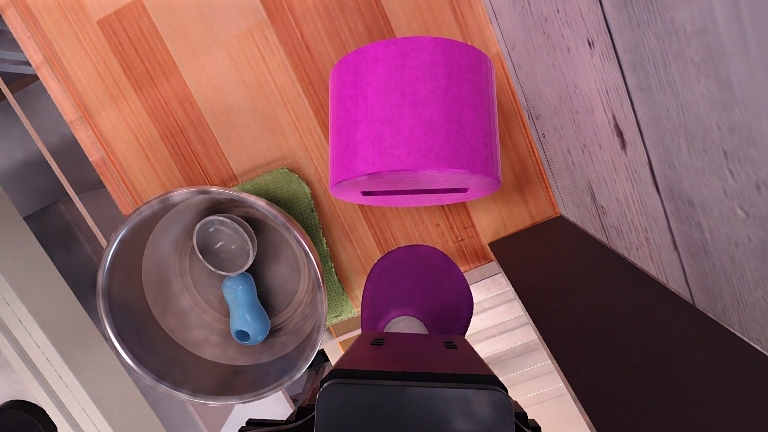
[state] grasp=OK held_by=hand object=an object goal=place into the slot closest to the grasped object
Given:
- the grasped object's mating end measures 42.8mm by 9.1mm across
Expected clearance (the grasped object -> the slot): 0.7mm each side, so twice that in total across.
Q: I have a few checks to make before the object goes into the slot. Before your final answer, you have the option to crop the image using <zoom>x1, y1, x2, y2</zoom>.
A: <zoom>320, 140, 550, 370</zoom>
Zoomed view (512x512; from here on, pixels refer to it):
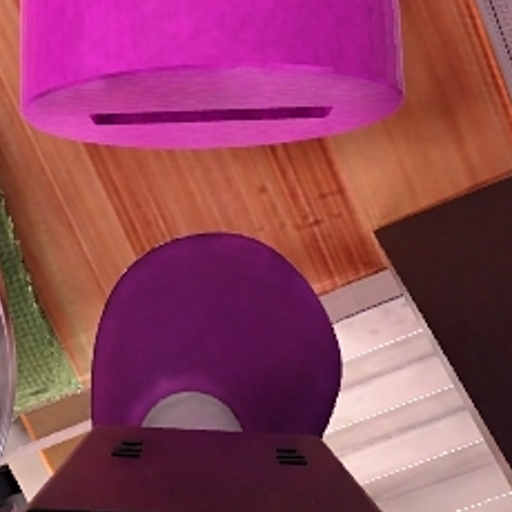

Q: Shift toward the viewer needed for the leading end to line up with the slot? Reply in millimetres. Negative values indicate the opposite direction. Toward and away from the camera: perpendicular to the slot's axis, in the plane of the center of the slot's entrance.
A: -4.5

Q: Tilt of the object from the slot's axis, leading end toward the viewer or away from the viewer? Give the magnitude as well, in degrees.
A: 0°

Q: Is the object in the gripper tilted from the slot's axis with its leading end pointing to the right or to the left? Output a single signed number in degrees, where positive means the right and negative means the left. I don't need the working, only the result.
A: 2
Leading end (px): [214, 232]
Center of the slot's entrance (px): [210, 115]
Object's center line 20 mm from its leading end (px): [215, 347]
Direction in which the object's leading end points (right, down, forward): [0.01, -0.99, 0.14]
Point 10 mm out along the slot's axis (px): [211, 169]
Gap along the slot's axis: 22.2 mm
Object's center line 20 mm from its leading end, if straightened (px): [218, 347]
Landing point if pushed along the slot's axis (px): [210, 110]
